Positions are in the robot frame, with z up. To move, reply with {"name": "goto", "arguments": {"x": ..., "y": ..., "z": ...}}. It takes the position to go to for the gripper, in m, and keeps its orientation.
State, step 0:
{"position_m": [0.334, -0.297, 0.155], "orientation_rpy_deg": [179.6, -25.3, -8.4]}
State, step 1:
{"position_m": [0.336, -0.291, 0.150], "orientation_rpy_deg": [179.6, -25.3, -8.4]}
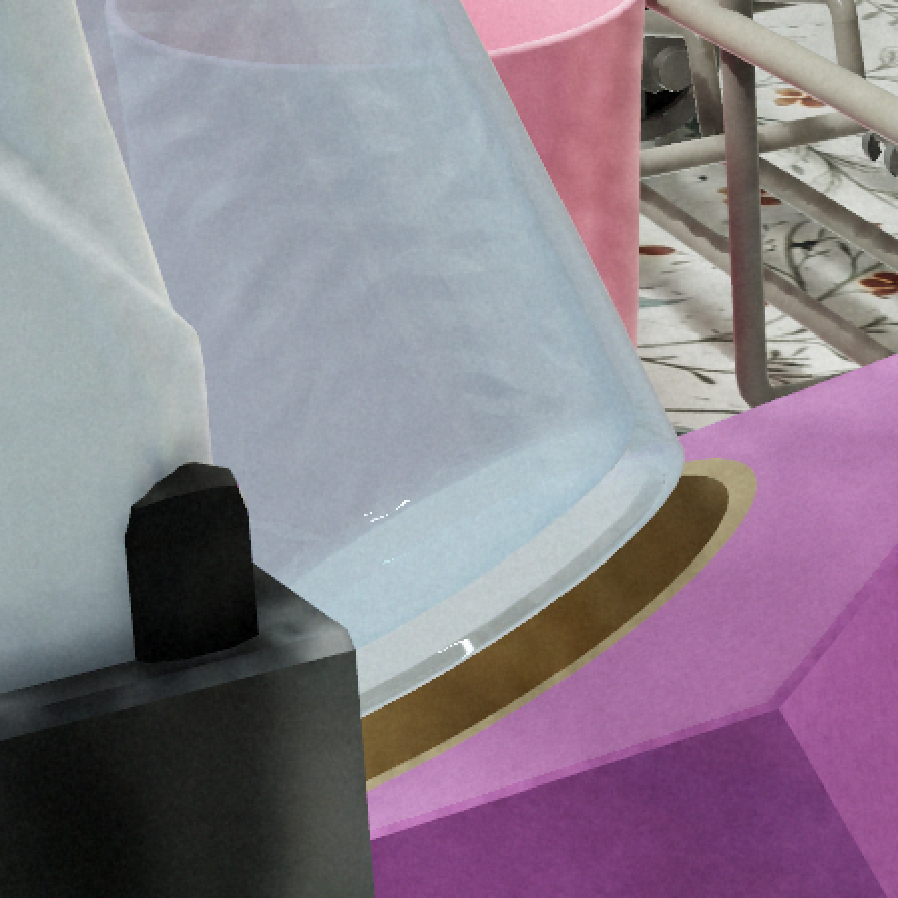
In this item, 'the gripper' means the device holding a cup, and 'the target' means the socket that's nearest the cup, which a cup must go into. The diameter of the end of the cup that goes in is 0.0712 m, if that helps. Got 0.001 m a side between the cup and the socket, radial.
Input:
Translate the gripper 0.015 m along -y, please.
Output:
{"name": "goto", "arguments": {"x": 0.336, "y": -0.306, "z": 0.150}}
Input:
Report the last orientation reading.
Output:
[179.6, -25.3, -8.4]
